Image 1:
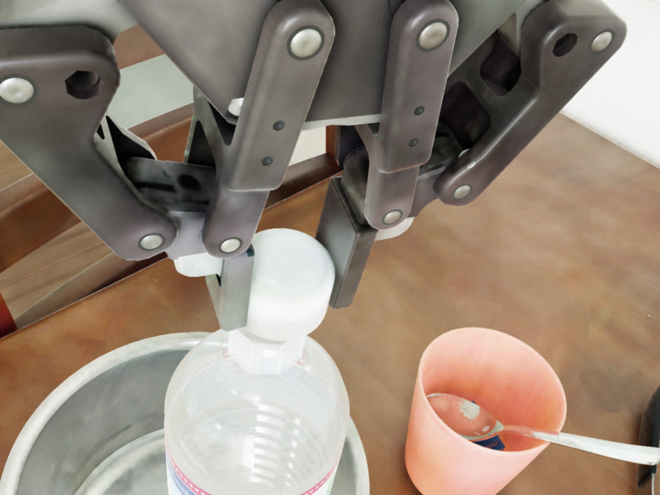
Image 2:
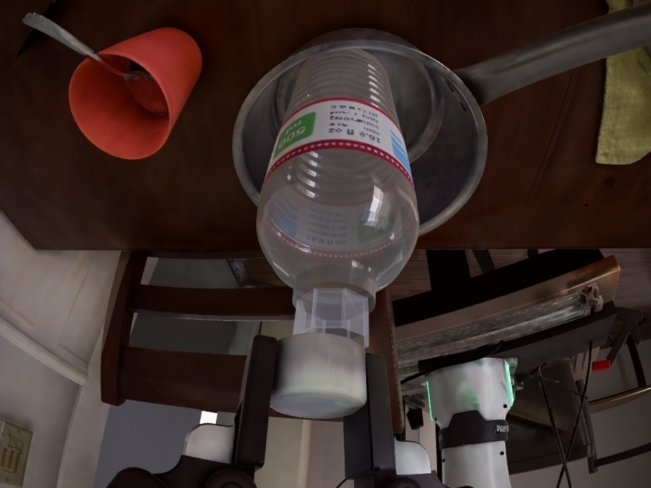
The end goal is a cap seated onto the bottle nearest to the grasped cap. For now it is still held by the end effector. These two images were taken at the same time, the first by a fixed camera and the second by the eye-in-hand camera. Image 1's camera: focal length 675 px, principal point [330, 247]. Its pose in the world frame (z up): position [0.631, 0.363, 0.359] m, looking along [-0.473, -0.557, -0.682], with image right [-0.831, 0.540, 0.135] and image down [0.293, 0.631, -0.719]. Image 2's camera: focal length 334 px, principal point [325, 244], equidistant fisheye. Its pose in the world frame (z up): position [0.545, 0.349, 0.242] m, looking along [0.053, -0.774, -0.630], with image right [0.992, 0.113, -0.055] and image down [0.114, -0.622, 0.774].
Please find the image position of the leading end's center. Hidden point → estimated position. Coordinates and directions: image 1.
[278, 299]
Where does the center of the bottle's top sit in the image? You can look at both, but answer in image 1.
[268, 317]
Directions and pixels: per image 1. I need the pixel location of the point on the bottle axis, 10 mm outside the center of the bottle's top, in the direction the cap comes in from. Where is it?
[270, 295]
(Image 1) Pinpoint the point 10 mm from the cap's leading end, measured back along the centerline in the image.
[282, 279]
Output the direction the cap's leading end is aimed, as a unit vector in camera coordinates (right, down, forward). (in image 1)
[-0.17, 0.63, 0.75]
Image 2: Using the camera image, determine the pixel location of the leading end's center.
[317, 355]
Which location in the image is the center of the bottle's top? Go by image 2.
[331, 341]
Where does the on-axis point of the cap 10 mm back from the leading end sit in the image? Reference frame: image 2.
[316, 385]
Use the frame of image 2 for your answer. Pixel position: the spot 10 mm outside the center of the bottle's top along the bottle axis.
[330, 371]
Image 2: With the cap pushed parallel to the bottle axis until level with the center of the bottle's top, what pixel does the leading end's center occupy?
[318, 342]
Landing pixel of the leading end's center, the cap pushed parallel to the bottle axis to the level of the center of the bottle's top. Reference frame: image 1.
[277, 308]
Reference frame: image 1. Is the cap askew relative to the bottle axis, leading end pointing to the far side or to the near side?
far side
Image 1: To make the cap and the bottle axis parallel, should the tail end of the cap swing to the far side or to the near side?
far side
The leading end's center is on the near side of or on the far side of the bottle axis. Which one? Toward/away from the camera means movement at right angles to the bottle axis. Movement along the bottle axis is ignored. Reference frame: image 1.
far side
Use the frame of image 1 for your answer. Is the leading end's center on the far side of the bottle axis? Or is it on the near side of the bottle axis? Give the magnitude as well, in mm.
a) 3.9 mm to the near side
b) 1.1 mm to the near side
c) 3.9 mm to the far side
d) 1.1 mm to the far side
c
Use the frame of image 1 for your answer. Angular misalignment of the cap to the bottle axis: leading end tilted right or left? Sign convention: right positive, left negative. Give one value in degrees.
-2.5
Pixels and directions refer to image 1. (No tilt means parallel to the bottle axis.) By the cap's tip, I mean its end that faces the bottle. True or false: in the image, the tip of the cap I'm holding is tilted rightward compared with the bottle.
False
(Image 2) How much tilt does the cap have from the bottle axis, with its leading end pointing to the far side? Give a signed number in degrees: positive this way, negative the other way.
6.4
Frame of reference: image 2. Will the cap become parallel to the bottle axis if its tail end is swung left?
yes
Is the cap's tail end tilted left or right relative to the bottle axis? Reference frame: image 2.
right
